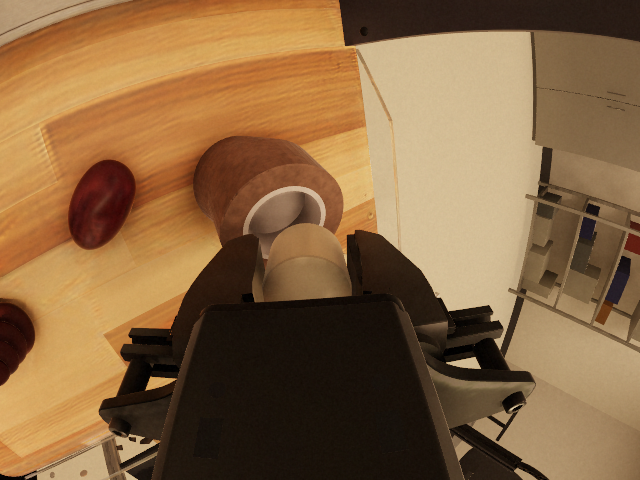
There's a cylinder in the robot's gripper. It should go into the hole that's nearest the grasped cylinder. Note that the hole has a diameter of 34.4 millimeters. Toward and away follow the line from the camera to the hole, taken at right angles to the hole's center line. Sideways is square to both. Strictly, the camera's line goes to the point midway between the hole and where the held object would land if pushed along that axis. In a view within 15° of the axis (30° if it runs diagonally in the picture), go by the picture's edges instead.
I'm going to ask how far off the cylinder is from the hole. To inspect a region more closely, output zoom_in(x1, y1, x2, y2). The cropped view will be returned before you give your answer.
zoom_in(210, 150, 390, 330)
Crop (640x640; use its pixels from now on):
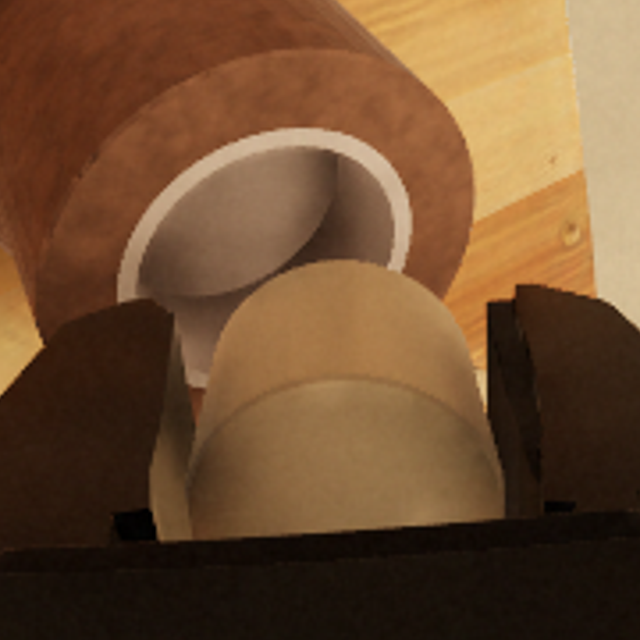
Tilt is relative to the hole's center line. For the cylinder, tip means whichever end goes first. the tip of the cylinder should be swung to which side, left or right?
left
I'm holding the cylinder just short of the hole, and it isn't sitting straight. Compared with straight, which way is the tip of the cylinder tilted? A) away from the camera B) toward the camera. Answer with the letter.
A
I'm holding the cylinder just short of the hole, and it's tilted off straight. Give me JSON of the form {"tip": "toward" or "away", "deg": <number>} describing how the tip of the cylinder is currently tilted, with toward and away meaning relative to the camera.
{"tip": "away", "deg": 28}
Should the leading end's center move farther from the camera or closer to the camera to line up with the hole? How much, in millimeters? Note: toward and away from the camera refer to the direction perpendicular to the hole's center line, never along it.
Closer, 0.6 mm
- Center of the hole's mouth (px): (270, 267)
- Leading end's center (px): (342, 380)
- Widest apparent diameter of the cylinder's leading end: 259 px
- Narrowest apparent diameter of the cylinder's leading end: 234 px
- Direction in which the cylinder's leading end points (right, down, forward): [-0.05, -0.38, 0.93]
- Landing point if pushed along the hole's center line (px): (271, 271)
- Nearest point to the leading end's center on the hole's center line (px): (341, 377)
